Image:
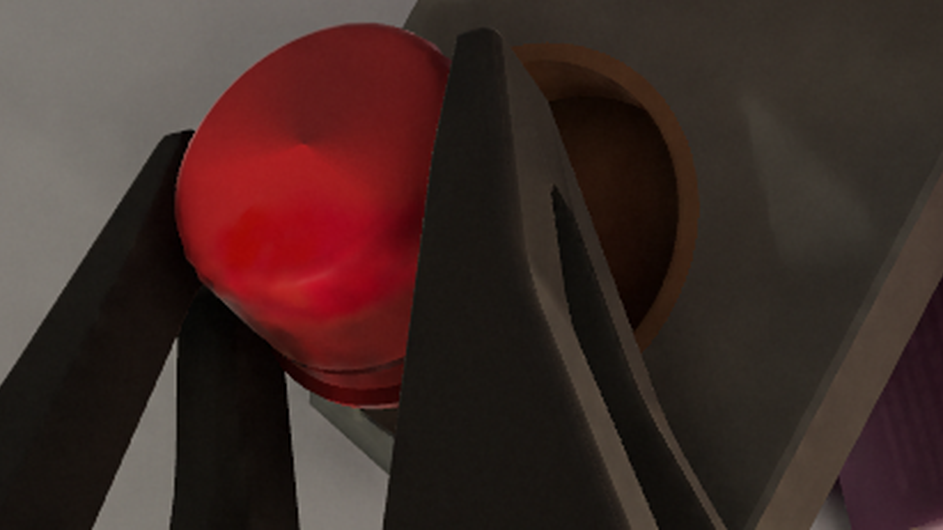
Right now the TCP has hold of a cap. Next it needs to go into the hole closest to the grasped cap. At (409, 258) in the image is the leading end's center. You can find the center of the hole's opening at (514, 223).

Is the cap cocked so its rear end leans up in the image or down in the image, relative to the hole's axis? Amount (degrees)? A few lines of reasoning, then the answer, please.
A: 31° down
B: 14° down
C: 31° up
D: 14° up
Leading end at (409, 258)
20 mm back along its center line: (310, 151)
If it were straight, that would be at (291, 204)
The difference has a component of 55.8 px up in the image
At about 11.28 px/mm, that's 55.8 / 11.28 = 4.9 mm
Its rear end leans asin(4.9 / 20) = 14° that way, so its leading end points down in the image
So: D
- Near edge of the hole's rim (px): (658, 292)
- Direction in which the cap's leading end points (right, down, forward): [0.42, 0.55, 0.72]
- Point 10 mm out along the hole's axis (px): (470, 198)
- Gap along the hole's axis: 16.4 mm
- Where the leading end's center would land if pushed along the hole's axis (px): (487, 293)
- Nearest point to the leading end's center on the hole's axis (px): (439, 181)
